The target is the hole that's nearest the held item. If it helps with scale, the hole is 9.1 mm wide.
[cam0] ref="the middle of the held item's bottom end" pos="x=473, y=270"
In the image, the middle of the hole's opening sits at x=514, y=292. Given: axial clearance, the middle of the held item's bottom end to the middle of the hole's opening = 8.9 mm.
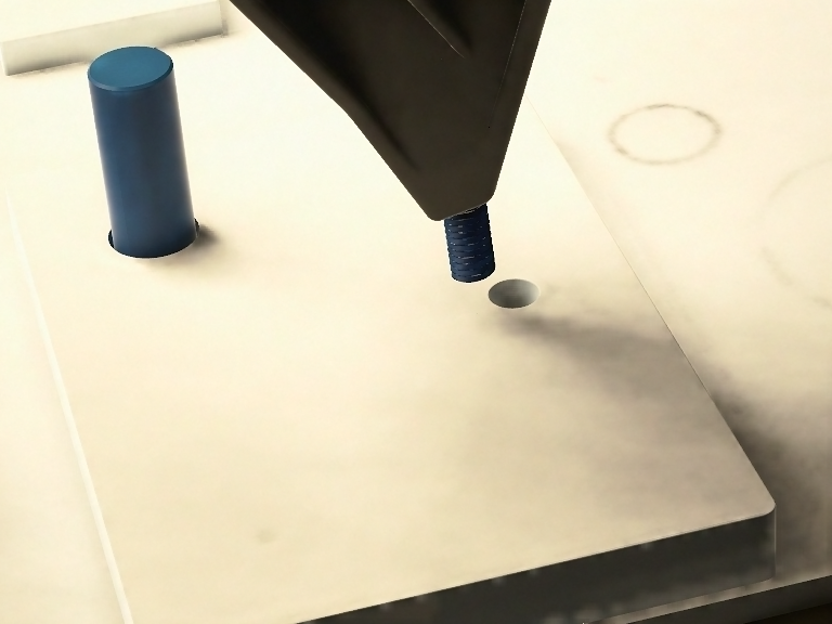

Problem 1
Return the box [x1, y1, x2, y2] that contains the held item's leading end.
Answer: [451, 258, 496, 283]
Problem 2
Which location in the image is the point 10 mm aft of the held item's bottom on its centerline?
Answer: x=466, y=223
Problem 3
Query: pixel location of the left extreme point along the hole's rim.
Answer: x=488, y=294
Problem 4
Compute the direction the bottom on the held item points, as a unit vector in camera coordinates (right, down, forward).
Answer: [0.13, 0.83, 0.54]
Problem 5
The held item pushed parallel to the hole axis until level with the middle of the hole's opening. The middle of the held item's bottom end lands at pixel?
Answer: x=476, y=311
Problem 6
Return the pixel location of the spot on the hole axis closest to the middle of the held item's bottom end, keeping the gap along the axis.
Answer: x=511, y=252
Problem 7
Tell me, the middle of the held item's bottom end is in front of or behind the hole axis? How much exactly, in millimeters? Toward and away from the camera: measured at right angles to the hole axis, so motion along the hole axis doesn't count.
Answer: 5 mm in front
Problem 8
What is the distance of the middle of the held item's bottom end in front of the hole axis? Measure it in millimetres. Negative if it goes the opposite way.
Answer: 5
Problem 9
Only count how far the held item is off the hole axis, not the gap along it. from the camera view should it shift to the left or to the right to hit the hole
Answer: to the right
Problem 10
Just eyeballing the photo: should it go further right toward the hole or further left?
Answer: It should go further right.
